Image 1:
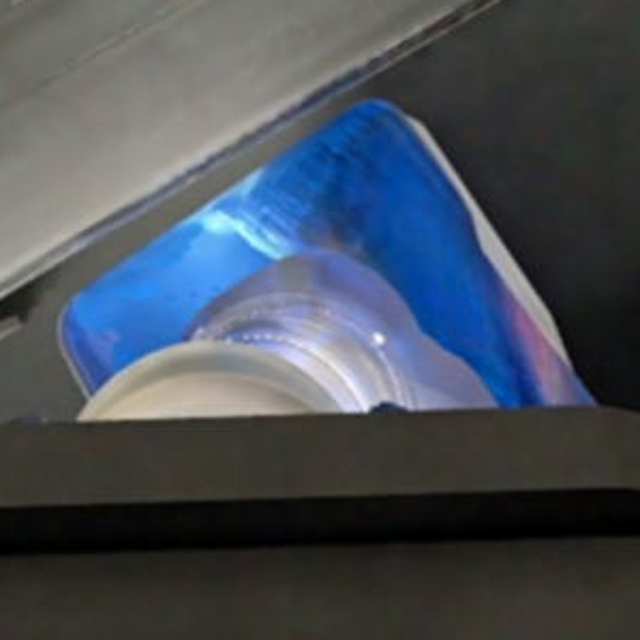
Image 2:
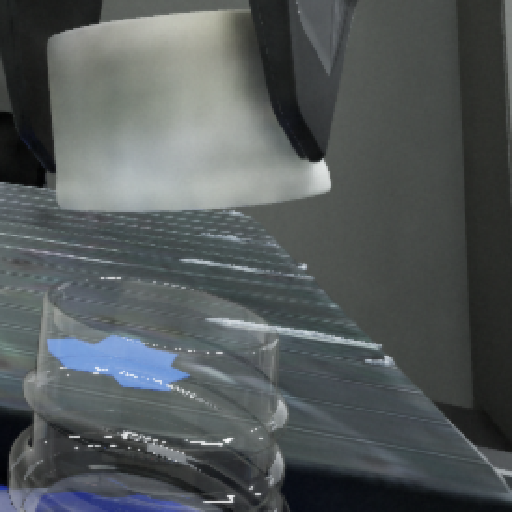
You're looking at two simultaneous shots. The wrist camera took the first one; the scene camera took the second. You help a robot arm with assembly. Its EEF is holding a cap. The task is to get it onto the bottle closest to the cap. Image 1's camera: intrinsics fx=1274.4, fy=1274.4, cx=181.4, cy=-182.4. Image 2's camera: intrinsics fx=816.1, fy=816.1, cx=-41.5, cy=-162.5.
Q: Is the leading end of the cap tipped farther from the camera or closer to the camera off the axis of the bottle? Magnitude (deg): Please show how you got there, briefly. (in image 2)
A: If it were straight, the cap would be seen about 82° from end-on
It's seen about 85° from end-on
Its back end leans 85 - 82 = 3° farther from the camera, so its leading end points closer to the camera
Answer: closer, 3°
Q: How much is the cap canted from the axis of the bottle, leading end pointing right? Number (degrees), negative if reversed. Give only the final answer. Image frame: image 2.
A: +11
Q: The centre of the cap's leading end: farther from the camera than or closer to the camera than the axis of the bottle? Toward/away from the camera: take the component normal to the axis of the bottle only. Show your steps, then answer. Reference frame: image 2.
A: Image 2: leading end at x=189, y=196, bottle at x=158, y=308
Image 1: leading end at x=213, y=516, bottle at x=258, y=460
Let g be the gap along the axis, d the offset away from image 2's camera, and s the offset to the right in image 2
s ≈ 4.0 mm
In image 2 it looks 15.8 mm out along the axis: 0.97 g + 0.25 d = 15.8
In image 1 it looks -0.7 mm across the axis (right is positive): 0.87 d - 0.5 s = -0.7
Solving: g = 15.9 mm, d = 1.5 mm
Answer: farther
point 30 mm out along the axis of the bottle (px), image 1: x=215, y=524
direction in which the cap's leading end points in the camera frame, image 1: [0.01, 0.27, 0.96]
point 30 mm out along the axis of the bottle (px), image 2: x=166, y=98
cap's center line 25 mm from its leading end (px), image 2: x=163, y=30
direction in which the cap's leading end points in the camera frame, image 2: [0.08, 0.94, -0.34]
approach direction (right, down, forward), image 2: [-0.10, 0.97, -0.24]
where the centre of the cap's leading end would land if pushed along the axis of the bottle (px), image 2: x=186, y=310
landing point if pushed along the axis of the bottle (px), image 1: x=236, y=483
